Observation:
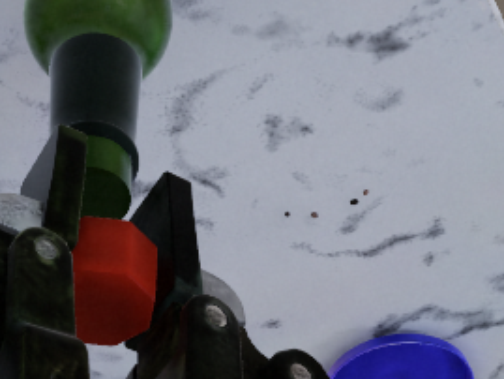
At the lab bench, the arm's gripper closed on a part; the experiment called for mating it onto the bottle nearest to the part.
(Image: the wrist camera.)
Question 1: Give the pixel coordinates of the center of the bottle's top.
x=89, y=199
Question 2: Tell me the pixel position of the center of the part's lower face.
x=101, y=257
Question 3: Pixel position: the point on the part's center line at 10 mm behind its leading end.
x=99, y=293
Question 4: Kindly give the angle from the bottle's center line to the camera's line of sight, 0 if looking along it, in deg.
42.1°
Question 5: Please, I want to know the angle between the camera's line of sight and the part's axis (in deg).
45.6°
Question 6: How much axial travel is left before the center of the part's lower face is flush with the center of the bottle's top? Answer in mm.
20.0 mm
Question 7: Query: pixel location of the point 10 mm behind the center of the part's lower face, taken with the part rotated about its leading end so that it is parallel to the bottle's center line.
x=99, y=293
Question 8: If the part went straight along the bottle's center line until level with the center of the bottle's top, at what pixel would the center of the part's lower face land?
x=102, y=194
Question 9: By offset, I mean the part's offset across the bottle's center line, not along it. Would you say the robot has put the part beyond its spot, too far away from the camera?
No
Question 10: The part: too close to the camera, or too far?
Too close
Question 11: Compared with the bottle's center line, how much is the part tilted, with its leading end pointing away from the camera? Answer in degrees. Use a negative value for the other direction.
+0.3
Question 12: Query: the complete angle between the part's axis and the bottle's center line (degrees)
1.1°
